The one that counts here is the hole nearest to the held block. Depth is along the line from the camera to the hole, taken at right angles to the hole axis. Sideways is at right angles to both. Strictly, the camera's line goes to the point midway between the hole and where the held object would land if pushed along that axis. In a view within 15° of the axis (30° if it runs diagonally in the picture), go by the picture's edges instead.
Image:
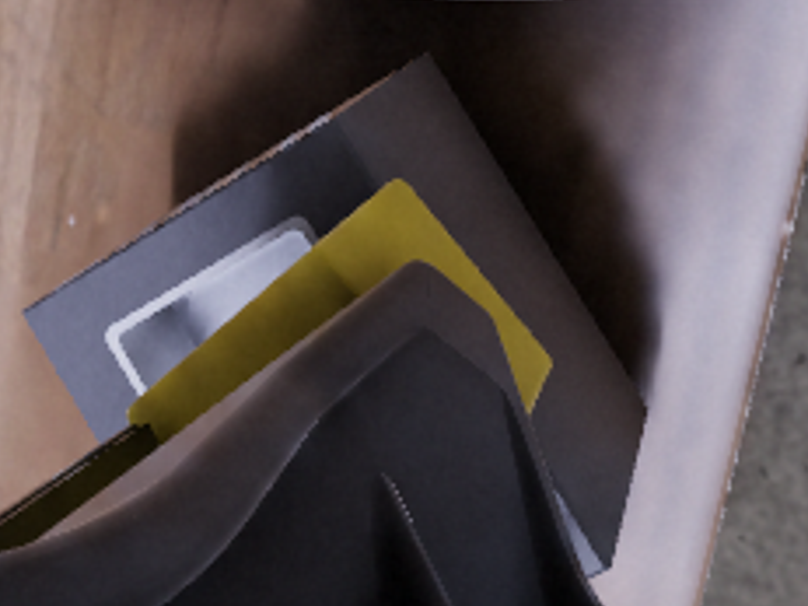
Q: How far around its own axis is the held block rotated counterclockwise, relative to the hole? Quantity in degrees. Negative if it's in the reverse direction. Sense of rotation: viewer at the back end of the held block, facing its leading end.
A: +9
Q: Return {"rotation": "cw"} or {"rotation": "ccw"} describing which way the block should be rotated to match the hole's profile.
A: {"rotation": "cw"}
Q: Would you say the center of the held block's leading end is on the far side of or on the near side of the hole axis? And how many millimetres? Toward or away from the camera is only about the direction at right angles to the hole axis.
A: 17.4 mm to the near side
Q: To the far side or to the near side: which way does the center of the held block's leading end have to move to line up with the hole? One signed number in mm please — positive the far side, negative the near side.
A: +17.4
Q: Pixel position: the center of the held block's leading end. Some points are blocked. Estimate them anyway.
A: (393, 337)
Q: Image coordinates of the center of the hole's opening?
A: (266, 385)
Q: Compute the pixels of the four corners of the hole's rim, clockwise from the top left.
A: (114, 336), (298, 225), (426, 436), (236, 540)
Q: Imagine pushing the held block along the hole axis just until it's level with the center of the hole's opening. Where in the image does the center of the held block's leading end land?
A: (407, 318)
